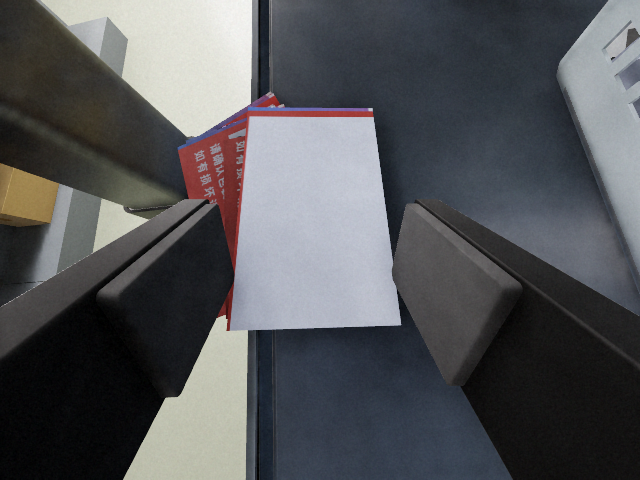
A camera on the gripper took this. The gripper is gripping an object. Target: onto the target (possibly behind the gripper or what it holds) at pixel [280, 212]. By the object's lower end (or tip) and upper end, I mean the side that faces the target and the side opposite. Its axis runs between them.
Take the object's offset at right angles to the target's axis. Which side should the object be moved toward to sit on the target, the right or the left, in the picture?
left

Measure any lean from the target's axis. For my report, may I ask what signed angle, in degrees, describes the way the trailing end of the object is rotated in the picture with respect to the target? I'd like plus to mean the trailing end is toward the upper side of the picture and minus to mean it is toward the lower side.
+6°

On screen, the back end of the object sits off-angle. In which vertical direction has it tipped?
Up

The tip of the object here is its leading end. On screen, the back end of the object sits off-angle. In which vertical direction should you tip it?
Down

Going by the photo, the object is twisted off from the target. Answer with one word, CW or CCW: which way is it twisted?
CW

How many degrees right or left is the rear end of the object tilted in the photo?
10° right.

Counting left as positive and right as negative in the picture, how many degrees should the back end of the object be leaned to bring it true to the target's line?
10°
